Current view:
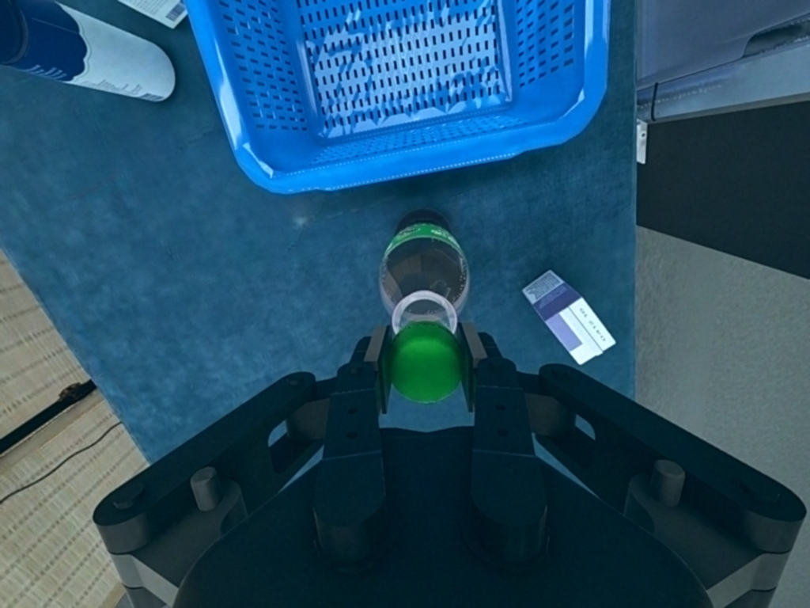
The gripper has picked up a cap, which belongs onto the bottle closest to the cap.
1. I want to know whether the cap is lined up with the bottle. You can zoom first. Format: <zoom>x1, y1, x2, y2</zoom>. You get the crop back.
<zoom>340, 260, 470, 390</zoom>
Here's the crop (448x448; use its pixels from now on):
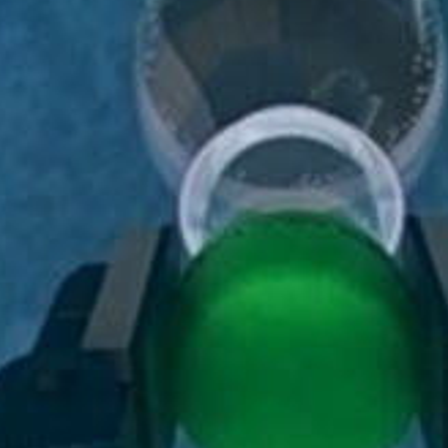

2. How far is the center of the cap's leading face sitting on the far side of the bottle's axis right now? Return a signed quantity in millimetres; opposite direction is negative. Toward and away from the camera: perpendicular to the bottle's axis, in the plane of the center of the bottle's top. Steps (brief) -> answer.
Leading end at (292, 320), bottle at (291, 267)
Gap along the axis ≈ 11.1 mm
Pushed straight on, it lands at (291, 278)
Its miss has a component of 10.6 px farther from the camera
Scale that way ≈ 6.46 px/mm
Offset = 10.6 / 6.46 = 1.6 mm
=> 1.6

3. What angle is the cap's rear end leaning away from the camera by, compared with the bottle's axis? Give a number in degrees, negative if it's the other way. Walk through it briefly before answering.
If it were straight, the cap would be seen about 31° from end-on
It's seen about 27° from end-on
Its rear end leans 31 - 27 = 4° closer to the camera, so its leading end points farther from the camera
=> -4

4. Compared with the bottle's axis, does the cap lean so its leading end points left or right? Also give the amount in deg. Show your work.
Leading end at (292, 320)
10 mm back along its center line: (294, 357)
If it were straight, that would be at (292, 363)
The difference has a component of 1.3 px right
At about 8.36 px/mm, that's 1.3 / 8.36 = 0.2 mm
Its rear end leans asin(0.2 / 10) = 1° that way, so its leading end points left
=> 1 degree left

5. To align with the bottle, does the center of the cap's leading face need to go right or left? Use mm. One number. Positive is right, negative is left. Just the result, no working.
0.0
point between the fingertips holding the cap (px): (293, 308)
